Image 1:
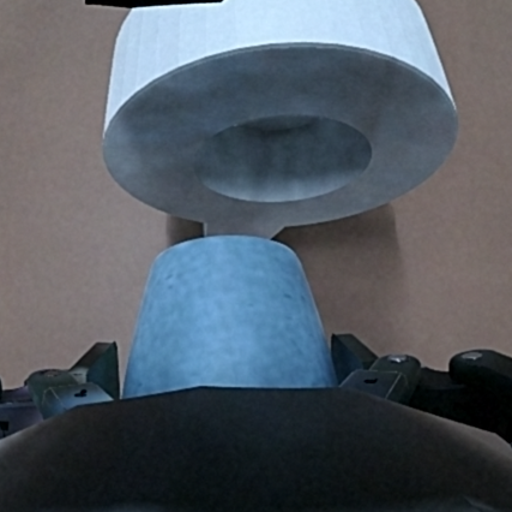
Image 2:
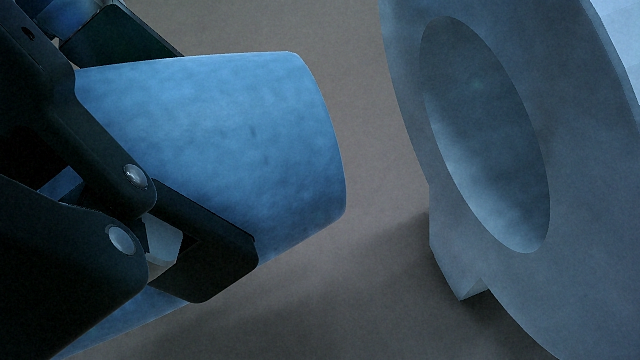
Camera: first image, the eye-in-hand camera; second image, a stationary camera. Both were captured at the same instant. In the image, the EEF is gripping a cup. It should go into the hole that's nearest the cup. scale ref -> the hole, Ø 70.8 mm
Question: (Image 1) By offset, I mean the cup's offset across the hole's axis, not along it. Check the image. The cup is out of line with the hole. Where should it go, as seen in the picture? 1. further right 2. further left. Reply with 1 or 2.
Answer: 1
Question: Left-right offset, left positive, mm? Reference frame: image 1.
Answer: 23.5 mm
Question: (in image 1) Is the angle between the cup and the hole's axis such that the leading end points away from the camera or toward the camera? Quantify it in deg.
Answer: Away, 7°
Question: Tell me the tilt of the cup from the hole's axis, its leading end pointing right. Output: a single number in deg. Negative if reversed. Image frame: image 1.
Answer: -1
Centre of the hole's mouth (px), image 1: [282, 165]
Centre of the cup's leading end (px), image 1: [225, 266]
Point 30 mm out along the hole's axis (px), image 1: [288, 237]
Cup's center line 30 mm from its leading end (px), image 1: [228, 347]
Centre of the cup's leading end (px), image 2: [317, 135]
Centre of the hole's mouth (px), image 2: [474, 137]
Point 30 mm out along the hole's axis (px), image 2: [378, 175]
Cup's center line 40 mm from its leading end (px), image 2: [190, 174]
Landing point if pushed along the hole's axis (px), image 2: [436, 89]
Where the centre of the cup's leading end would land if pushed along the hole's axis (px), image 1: [223, 166]
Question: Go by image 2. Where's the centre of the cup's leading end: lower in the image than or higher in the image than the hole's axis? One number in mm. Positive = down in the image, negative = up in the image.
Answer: -17.7
